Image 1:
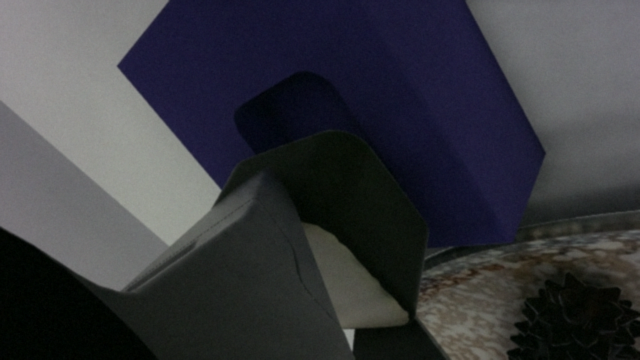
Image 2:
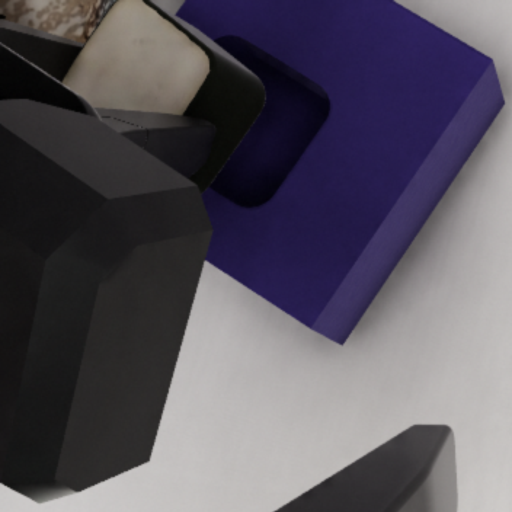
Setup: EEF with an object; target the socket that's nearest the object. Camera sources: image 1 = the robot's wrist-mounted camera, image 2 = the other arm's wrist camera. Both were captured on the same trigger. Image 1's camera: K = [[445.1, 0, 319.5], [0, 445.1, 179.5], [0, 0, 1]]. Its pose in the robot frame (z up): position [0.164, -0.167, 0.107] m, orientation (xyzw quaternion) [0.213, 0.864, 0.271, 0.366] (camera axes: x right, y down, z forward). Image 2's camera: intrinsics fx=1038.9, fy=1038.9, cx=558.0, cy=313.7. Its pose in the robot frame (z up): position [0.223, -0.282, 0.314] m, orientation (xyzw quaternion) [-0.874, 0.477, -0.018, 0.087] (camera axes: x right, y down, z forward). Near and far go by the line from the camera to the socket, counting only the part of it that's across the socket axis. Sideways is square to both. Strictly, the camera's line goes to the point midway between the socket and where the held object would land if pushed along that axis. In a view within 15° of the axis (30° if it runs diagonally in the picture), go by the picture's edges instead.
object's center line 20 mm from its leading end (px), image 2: [140, 88]
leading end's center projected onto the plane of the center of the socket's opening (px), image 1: [348, 177]
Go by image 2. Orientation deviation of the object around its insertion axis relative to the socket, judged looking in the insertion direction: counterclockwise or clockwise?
clockwise
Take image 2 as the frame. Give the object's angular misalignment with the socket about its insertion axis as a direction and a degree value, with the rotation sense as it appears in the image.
clockwise 6 deg
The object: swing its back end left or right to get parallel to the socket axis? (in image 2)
right
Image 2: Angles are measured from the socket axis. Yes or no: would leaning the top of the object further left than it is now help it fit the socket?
no
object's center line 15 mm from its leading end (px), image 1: [313, 250]
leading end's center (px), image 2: [189, 112]
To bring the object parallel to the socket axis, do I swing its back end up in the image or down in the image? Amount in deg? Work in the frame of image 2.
up, 2°
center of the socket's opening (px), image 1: [313, 157]
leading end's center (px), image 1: [330, 200]
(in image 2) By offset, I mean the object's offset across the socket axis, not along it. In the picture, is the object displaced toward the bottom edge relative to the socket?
Yes
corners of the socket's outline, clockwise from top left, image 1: [224, 114], [316, 59], [416, 207], [310, 224]
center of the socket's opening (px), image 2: [239, 120]
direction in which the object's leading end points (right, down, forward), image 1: [0.28, -0.73, 0.63]
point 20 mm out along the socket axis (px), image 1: [269, 207]
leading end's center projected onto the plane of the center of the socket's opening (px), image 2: [202, 123]
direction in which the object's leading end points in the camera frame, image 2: [0.31, 0.13, 0.94]
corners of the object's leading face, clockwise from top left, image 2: [184, 17], [278, 92], [195, 211], [105, 131]
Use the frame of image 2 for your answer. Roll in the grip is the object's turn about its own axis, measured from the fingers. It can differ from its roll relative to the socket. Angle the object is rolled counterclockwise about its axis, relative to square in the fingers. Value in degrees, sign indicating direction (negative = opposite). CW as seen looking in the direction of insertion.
-6
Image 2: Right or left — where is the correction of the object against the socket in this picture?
Right
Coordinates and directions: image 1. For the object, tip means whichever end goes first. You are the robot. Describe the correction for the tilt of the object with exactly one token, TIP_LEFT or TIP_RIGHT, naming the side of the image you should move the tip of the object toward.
TIP_RIGHT
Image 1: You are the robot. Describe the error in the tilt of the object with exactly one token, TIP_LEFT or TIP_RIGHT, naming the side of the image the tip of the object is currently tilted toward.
TIP_LEFT
